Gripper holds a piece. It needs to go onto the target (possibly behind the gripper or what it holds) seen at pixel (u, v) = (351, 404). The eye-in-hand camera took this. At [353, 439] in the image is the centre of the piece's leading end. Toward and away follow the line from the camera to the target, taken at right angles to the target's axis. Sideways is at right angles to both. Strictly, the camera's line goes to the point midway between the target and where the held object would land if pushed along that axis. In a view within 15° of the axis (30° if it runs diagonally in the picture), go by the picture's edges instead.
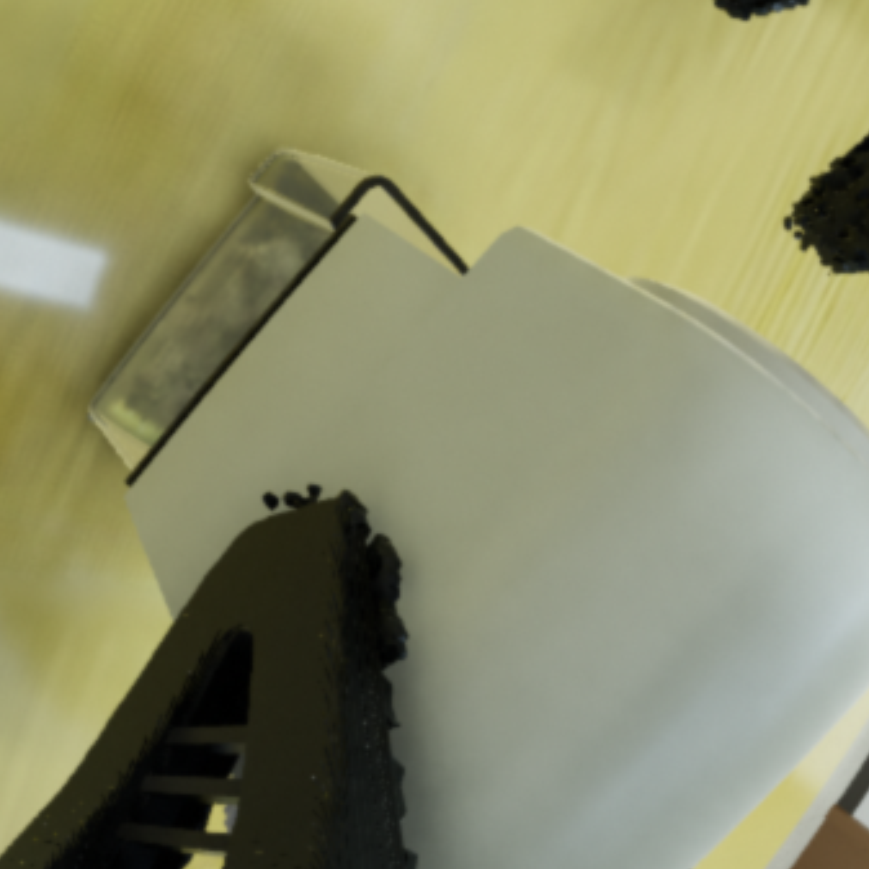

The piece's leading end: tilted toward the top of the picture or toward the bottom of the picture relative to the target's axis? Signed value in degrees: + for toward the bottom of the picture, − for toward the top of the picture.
-5
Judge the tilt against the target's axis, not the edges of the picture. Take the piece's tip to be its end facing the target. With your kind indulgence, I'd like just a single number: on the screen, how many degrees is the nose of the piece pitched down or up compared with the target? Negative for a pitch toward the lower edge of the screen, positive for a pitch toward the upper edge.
+5°
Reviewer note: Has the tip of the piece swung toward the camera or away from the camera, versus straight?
The tip has swung 6° away from the camera.
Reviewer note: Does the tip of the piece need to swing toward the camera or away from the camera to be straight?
The tip needs to swing 6° toward the camera.
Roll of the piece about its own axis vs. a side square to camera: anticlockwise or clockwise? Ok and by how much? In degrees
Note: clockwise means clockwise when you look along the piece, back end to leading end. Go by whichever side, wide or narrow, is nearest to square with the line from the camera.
10° anticlockwise
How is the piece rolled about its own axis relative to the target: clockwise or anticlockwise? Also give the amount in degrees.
1° anticlockwise
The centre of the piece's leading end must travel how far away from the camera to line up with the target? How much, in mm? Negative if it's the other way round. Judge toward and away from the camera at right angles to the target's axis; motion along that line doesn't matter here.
2.9
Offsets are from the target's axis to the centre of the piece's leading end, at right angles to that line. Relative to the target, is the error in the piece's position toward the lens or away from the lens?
Toward the lens
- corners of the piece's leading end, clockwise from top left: [356, 206], [554, 397], [354, 623], [118, 487]
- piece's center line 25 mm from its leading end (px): [431, 529]
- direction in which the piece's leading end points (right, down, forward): [-0.45, -0.45, 0.77]
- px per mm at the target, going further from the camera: 5.0
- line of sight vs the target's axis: 40°
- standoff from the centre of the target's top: 8.8 mm
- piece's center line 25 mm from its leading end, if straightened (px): [455, 524]
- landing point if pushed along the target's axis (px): [324, 413]
